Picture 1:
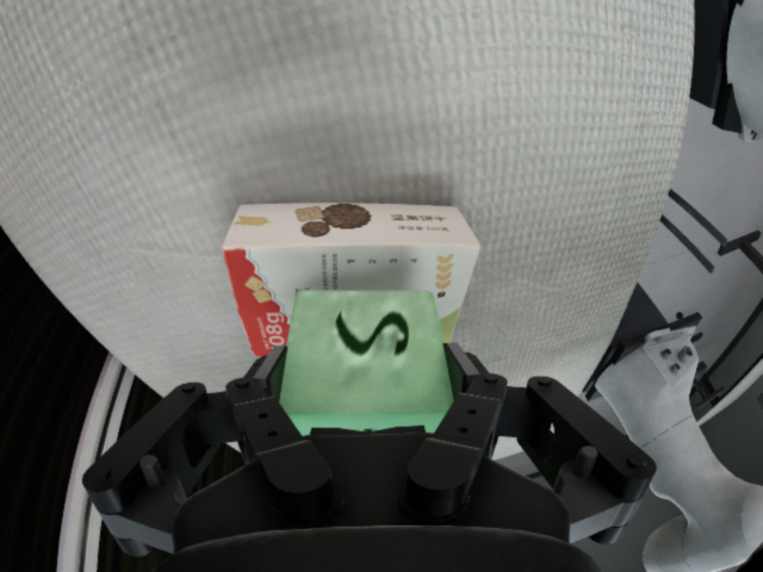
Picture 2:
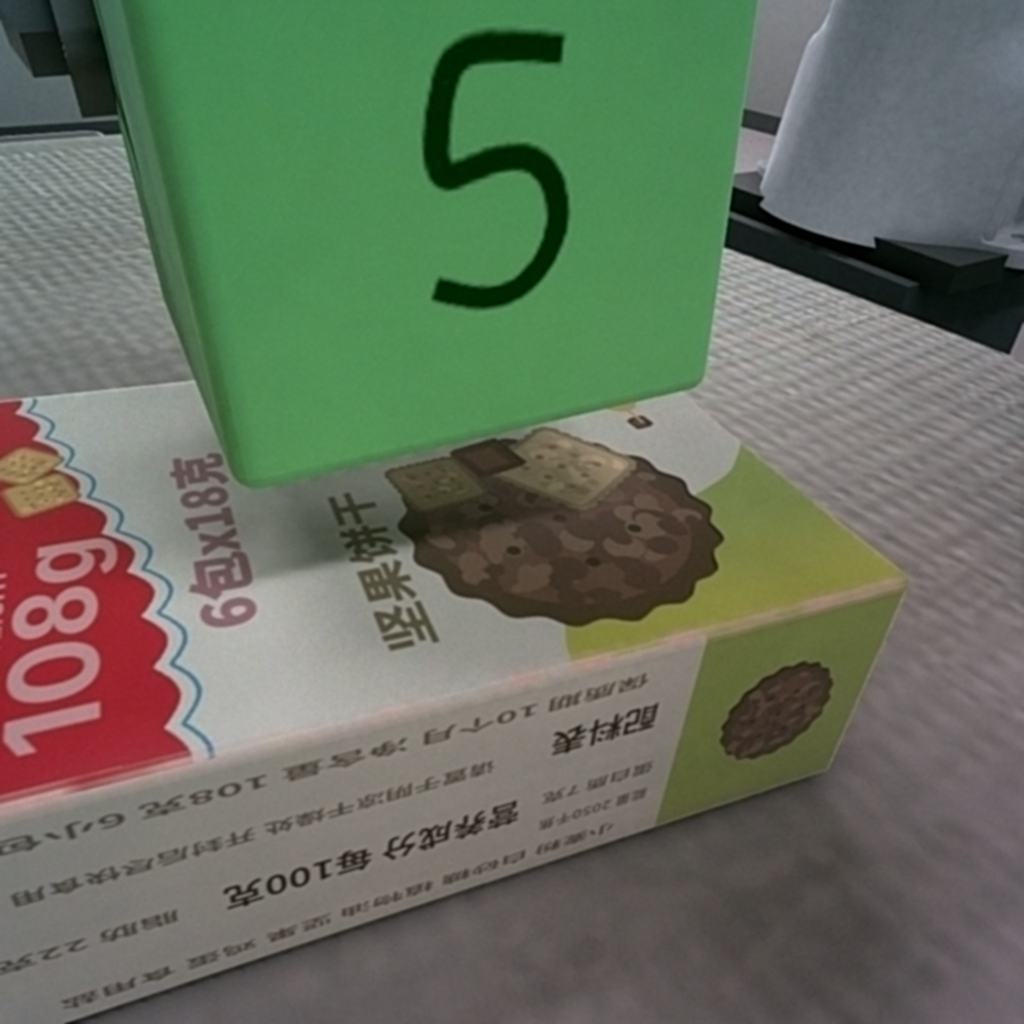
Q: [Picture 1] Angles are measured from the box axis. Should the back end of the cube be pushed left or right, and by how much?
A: Right, 5°

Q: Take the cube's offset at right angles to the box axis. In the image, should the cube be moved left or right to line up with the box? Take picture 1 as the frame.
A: Left

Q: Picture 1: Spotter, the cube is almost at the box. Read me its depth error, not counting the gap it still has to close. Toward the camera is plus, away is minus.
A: +5 mm

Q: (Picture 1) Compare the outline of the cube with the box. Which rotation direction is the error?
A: Counterclockwise
